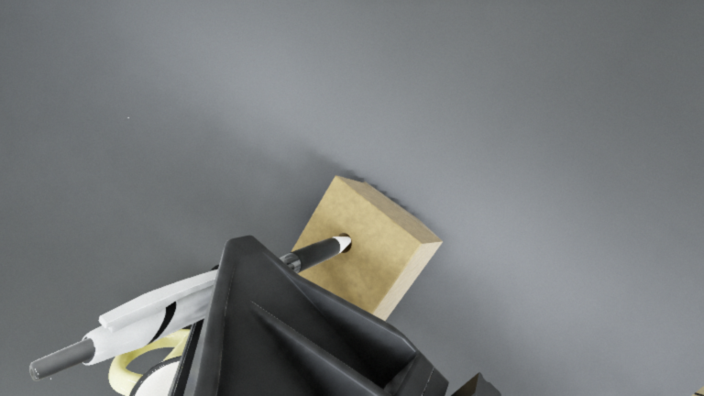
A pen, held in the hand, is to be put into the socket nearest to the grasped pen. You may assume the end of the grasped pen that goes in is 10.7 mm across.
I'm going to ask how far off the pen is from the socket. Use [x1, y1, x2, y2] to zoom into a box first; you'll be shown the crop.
[300, 190, 400, 290]
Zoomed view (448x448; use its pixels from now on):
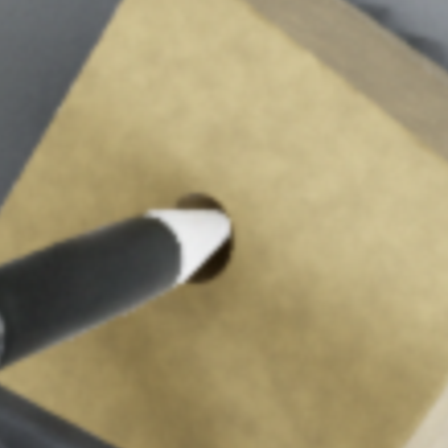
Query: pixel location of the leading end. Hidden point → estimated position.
(218, 225)
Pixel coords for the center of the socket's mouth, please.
(195, 237)
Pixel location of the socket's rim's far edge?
(159, 239)
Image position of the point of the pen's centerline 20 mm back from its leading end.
(141, 257)
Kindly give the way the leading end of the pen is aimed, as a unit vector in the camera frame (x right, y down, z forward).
[0.48, -0.08, 0.87]
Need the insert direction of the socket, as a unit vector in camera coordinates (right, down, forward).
[0.54, 0.09, 0.84]
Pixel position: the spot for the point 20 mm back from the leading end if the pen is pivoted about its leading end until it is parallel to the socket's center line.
(133, 229)
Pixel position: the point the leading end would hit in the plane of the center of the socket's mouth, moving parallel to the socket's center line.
(227, 224)
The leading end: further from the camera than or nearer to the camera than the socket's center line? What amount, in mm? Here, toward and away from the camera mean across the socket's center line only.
5 mm nearer
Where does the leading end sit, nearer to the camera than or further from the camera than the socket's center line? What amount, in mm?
5 mm nearer
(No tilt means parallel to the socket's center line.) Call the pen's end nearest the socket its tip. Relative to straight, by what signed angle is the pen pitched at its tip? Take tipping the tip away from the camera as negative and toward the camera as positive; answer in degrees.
-3°
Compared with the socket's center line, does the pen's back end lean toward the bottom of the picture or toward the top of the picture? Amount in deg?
10 degrees down
